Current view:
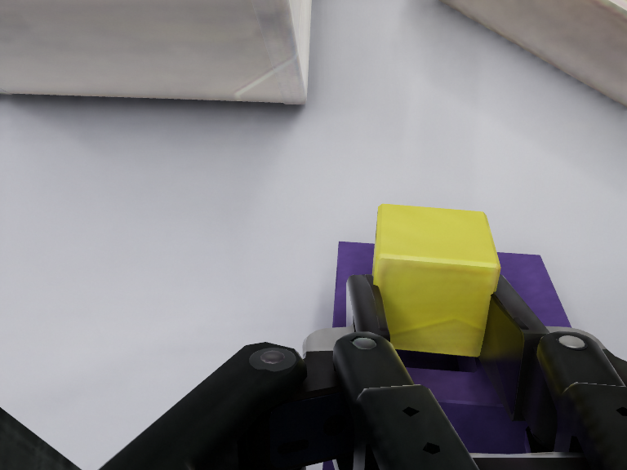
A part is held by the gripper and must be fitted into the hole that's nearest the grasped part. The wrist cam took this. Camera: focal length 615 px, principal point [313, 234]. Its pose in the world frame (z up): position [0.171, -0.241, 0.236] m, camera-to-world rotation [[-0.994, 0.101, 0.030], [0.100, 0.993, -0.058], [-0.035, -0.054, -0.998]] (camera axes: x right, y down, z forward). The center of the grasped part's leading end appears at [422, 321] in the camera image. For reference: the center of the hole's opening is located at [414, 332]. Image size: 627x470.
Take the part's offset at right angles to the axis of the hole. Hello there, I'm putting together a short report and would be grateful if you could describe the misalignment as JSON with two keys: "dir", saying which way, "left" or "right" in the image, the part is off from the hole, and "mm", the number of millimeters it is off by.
{"dir": "right", "mm": 1.6}
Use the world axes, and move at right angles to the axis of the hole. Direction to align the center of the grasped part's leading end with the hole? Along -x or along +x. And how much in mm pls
1.5 mm +x
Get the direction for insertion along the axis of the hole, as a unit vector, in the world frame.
[0.14, 0.81, -0.57]
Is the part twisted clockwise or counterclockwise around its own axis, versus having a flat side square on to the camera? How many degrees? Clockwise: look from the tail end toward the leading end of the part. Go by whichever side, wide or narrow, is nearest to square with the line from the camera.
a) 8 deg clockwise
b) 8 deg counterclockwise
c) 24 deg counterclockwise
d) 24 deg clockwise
b
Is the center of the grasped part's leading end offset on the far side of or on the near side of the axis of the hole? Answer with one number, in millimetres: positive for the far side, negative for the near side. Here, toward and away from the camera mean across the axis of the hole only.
-0.1
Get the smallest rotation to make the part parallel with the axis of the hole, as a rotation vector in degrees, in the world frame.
[-1, 0, 0]
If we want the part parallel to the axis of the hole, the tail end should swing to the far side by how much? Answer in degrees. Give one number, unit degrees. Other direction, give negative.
-1
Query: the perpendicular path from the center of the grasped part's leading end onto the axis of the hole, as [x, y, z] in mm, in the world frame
[1.5, -0.5, -0.3]
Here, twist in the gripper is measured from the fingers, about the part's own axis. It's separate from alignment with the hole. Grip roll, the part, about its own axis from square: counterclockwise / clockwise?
Clockwise
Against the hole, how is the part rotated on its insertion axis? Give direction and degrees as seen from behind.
Clockwise 2°
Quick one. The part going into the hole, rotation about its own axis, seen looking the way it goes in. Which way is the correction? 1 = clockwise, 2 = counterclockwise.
2
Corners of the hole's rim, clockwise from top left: [360, 297], [463, 305], [477, 372], [359, 363]
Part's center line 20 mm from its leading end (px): [431, 263]
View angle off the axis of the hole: 50 deg
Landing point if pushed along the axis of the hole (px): [420, 333]
